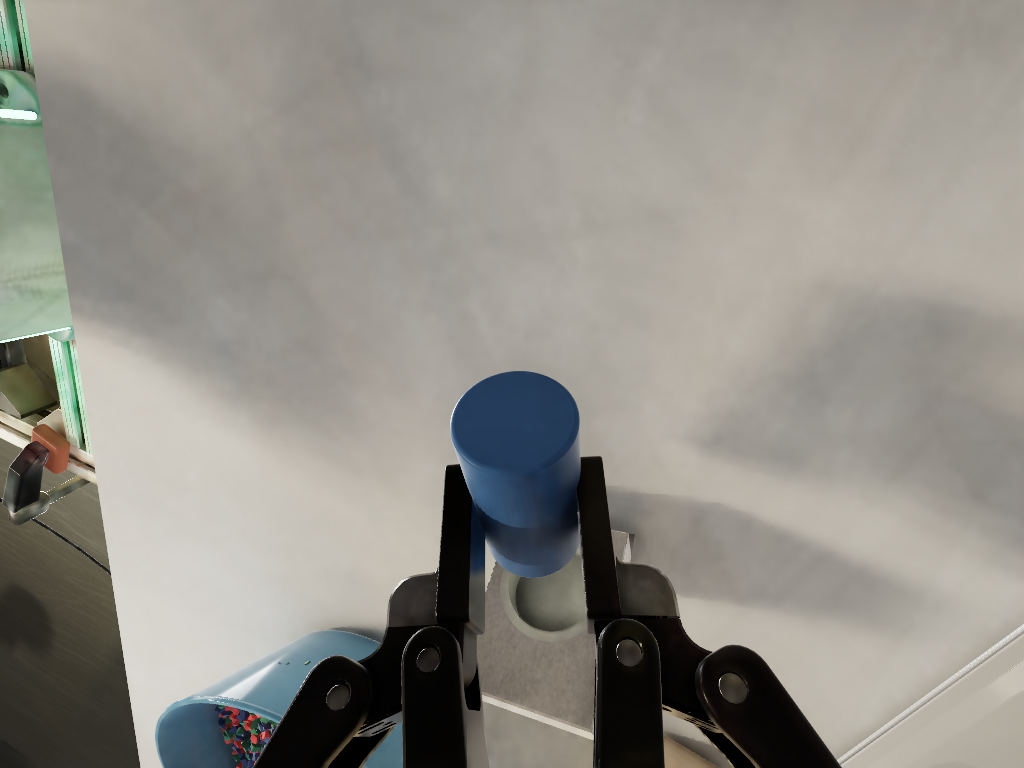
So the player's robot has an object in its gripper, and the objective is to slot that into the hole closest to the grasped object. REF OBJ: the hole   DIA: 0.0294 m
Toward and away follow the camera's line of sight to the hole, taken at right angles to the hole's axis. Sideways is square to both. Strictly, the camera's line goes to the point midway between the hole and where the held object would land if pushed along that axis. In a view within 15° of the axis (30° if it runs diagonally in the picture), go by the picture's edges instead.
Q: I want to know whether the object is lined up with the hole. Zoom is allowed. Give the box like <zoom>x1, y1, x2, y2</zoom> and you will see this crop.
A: <zoom>340, 290, 700, 650</zoom>
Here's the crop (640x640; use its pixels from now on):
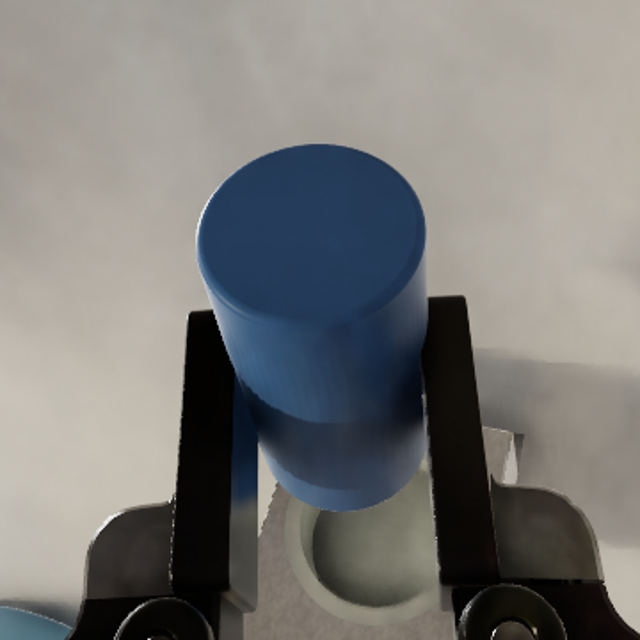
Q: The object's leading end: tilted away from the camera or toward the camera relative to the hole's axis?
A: Away
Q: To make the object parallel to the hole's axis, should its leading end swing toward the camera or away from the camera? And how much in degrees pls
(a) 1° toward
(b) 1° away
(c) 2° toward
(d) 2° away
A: c
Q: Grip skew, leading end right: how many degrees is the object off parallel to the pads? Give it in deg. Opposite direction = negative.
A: 0
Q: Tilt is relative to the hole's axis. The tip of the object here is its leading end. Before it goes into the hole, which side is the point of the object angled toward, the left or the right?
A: It's angled toward the left.
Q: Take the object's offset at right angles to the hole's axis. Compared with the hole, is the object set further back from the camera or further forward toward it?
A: Further back
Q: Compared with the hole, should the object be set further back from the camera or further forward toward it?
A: Further forward
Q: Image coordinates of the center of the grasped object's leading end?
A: (344, 429)
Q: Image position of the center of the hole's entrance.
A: (376, 522)
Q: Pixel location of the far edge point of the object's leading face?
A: (313, 361)
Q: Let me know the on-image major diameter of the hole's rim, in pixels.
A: 162
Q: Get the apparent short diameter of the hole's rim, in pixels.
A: 155
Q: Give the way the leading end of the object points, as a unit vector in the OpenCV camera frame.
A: [0.11, 0.65, 0.75]
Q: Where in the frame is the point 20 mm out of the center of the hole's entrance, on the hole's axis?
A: (357, 480)
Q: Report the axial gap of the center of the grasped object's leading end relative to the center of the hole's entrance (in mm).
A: 25
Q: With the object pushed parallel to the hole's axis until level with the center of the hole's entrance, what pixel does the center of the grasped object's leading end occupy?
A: (368, 484)
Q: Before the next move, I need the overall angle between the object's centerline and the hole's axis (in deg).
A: 7
